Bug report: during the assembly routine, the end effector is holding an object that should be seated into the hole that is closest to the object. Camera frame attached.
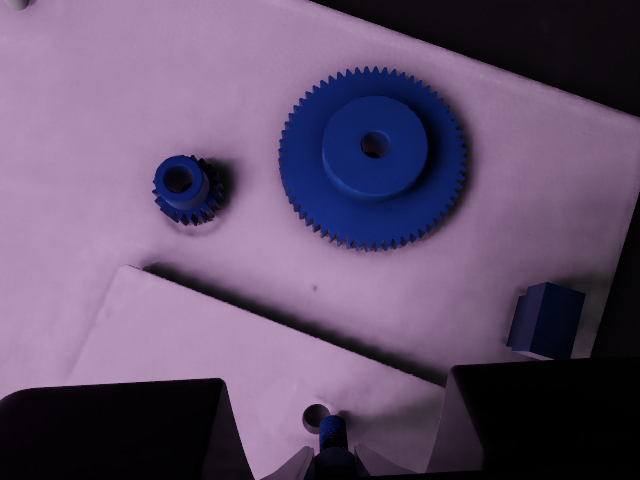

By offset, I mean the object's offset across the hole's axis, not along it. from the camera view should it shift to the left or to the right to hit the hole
to the left

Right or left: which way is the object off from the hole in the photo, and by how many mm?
Right, 4.5 mm

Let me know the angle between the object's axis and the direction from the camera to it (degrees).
31°

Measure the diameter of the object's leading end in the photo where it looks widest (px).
27 px

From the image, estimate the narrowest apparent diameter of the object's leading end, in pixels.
24 px

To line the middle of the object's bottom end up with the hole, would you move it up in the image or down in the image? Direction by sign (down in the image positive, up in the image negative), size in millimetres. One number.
-1.6

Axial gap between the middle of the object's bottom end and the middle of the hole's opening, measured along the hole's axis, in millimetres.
Hard to tell when looking along the axis: roughly 0 to 18 mm. A look from the side would settle it.

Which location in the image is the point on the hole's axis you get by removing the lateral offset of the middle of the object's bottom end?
[317, 420]

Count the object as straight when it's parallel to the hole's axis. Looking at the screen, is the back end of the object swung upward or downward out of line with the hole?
downward

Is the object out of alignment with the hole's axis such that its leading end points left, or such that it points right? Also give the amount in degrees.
left, 1°

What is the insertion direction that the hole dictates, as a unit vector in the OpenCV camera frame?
[0.00, 0.17, 0.99]

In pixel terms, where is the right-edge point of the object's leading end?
[346, 426]

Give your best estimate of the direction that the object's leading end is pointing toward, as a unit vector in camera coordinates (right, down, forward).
[-0.01, -0.24, 0.97]

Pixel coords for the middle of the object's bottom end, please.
[332, 426]
